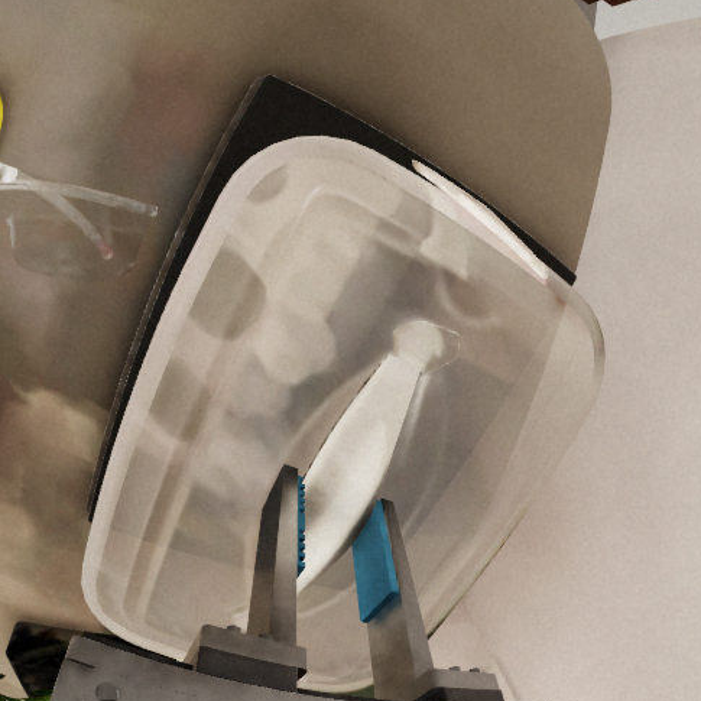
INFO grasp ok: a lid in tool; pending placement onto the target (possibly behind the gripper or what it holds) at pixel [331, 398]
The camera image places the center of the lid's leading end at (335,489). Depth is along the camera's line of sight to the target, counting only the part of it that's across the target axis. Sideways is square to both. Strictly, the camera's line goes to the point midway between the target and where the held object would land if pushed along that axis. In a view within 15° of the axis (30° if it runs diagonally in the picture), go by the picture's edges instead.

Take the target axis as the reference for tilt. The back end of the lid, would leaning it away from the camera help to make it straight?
Yes
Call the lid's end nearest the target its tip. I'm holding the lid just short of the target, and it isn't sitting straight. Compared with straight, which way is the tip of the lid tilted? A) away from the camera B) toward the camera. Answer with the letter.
A
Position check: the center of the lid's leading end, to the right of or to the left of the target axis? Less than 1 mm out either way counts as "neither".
Left
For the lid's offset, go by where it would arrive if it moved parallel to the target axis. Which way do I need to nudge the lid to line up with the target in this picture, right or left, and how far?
Right, 15.3 mm
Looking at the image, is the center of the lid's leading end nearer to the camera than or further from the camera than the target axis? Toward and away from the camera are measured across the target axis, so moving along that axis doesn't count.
Further
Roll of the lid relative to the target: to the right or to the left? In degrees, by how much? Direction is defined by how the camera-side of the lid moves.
1° right
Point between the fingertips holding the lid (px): (328,504)
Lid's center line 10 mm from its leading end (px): (339,501)
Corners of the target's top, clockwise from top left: (267,72), (579,276), (368,597), (86,523)
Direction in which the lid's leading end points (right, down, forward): [-0.13, -0.36, 0.93]
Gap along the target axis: 61.2 mm
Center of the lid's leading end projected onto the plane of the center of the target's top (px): (312,424)
